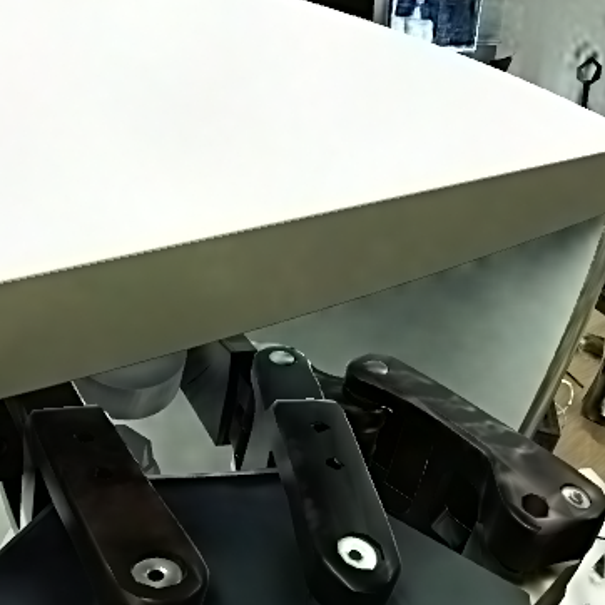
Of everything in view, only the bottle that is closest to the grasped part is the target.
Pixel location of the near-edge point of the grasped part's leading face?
(116, 420)
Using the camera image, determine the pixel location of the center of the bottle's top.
(111, 453)
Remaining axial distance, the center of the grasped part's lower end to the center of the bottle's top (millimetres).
22.4 mm
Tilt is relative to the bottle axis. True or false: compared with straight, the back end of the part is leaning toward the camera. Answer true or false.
true
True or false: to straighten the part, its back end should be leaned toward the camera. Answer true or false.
false
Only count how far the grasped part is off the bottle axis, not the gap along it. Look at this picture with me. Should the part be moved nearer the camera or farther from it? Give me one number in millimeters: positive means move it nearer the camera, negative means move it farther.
+4.5 mm
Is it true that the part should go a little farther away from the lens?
No
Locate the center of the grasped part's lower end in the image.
(121, 373)
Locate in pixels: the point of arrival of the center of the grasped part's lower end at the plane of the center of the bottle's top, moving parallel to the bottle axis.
(115, 441)
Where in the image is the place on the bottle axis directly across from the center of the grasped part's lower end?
(117, 385)
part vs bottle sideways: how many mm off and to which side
0.6 mm, right
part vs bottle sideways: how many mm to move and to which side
0.6 mm, left
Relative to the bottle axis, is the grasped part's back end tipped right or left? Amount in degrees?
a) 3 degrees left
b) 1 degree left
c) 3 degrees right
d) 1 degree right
c
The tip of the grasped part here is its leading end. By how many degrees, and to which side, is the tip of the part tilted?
3° to the left
